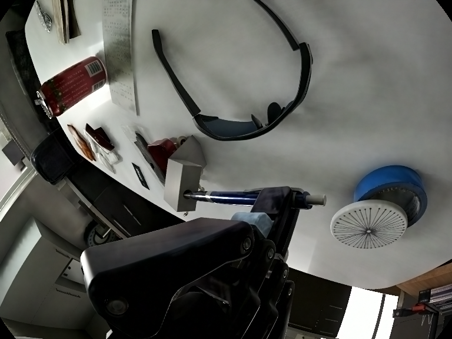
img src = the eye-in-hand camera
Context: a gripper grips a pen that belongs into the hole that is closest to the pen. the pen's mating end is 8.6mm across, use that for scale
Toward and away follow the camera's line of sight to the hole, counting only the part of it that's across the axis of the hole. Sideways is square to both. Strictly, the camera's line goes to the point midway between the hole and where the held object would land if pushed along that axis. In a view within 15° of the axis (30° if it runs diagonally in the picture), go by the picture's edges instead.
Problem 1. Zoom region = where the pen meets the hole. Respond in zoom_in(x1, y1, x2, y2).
zoom_in(130, 140, 230, 240)
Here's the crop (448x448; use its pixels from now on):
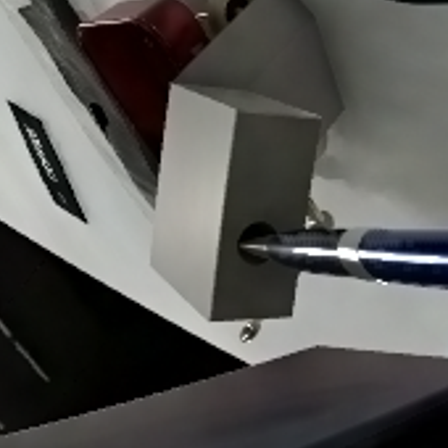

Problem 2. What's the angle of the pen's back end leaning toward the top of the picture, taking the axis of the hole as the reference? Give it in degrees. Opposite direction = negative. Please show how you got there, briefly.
Leading end at (242, 245)
50 mm back along its center line: (373, 254)
If it were straight, that would be at (353, 321)
The difference has a component of 67.4 px toward the top of the picture
At about 5.07 px/mm, that's 67.4 / 5.07 = 13.3 mm
Its back end leans asin(13.3 / 50) = 15° that way, so its leading end points toward the bottom of the picture
So: 15

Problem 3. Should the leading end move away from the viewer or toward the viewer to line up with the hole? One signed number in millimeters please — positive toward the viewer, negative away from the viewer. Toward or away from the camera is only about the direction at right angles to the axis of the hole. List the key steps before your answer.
Leading end at (242, 245), hole at (258, 243)
Gap along the axis ≈ 2.2 mm
Pushed straight in, it lands at (238, 242)
Its miss has a component of 16.4 px toward the viewer
Scale that way ≈ 3.42 px/mm
Offset = 16.4 / 3.42 = 4.8 mm
So: -4.8

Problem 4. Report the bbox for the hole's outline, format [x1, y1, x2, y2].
[237, 221, 278, 265]

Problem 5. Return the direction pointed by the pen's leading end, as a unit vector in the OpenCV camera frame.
[-0.69, 0.07, 0.72]

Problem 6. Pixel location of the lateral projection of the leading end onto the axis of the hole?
(262, 246)
